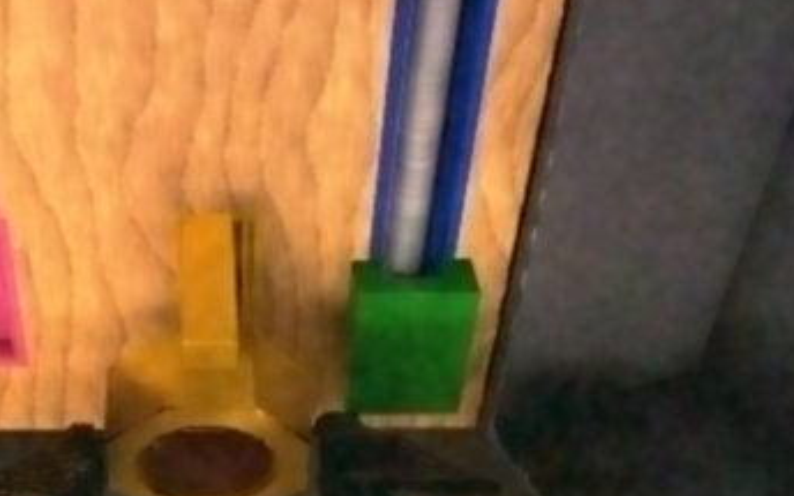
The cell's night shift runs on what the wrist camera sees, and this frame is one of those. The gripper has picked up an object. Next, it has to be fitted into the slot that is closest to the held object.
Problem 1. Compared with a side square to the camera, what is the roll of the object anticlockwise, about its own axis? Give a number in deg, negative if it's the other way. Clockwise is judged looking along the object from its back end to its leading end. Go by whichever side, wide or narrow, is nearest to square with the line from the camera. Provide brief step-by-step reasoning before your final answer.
Across its leading end, its midline runs from (178, 300) to (227, 300)
Square to the camera, that would run from (178, 300) to (227, 299)
So it's rolled about 2° clockwise
Answer: -2
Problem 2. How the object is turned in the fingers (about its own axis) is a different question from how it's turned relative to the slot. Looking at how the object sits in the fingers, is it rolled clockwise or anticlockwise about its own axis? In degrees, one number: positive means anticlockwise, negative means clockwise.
-1
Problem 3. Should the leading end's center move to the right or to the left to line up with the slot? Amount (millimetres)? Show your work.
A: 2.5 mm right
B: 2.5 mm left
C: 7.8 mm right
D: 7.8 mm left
Leading end at (203, 300), slot at (219, 319)
Gap along the axis ≈ 11.1 mm
Pushed straight in, it lands at (202, 251)
Its miss has a component of 15.8 px to the left
Scale that way ≈ 6.44 px/mm
Offset = 15.8 / 6.44 = 2.5 mm
Answer: A
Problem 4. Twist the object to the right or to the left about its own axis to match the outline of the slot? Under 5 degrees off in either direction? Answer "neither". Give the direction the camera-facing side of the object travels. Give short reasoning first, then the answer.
Across its leading end, its midline runs from (178, 300) to (227, 300)
Matched to the slot, that would run from (178, 300) to (227, 299)
So it's rolled about 2° to the right
Answer: neither
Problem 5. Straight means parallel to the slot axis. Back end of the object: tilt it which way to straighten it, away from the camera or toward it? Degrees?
Toward the camera, 8°
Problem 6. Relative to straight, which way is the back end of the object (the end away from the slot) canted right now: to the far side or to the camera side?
Far side
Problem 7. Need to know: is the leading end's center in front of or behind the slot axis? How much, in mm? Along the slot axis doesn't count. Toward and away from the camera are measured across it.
In front, 14.1 mm
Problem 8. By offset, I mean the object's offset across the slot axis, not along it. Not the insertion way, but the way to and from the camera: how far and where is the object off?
14.1 mm too close to the camera
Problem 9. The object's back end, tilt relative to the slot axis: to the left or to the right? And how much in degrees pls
0 degrees
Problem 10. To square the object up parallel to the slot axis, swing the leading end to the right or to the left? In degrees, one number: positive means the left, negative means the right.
0
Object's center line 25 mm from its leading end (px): (206, 447)
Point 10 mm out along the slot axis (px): (220, 364)
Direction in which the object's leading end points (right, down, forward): [0.02, -0.74, 0.67]
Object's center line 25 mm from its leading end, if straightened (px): (204, 430)
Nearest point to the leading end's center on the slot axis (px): (221, 369)
